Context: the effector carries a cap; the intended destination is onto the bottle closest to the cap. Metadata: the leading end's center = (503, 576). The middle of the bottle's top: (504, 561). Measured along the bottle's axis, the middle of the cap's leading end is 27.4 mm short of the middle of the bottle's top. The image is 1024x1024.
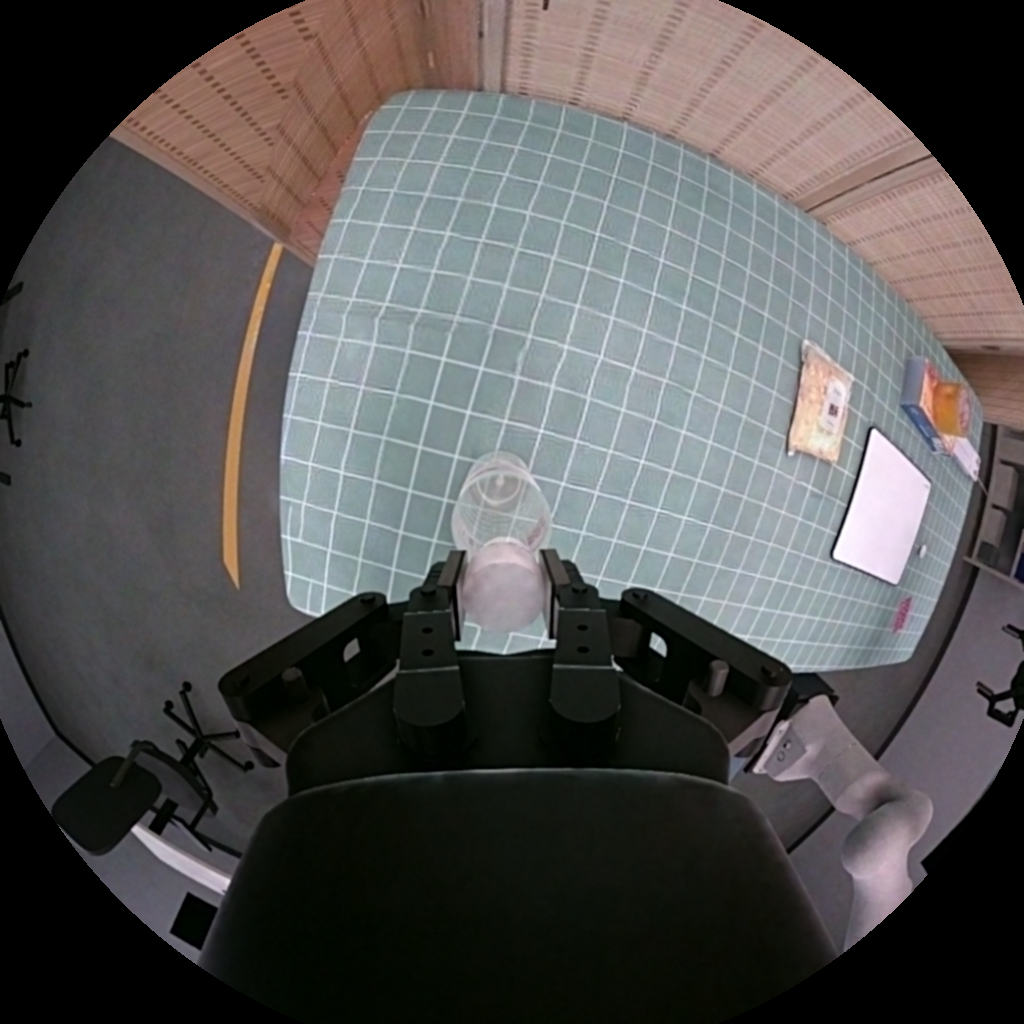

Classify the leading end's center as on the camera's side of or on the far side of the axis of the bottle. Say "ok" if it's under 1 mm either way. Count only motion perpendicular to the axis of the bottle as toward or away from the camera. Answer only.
Camera's side
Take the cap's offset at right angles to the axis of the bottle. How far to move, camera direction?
5.0 mm away from the camera.
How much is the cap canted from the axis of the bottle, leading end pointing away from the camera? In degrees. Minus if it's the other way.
0
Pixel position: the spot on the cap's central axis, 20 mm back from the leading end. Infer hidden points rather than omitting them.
(503, 598)
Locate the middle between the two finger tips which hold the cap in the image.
(503, 577)
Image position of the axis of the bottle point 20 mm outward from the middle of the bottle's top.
(505, 579)
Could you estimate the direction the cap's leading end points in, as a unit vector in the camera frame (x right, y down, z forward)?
[-0.03, -0.26, 0.96]
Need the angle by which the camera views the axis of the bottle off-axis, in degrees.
23°
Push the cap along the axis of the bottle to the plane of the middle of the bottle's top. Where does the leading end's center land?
(502, 552)
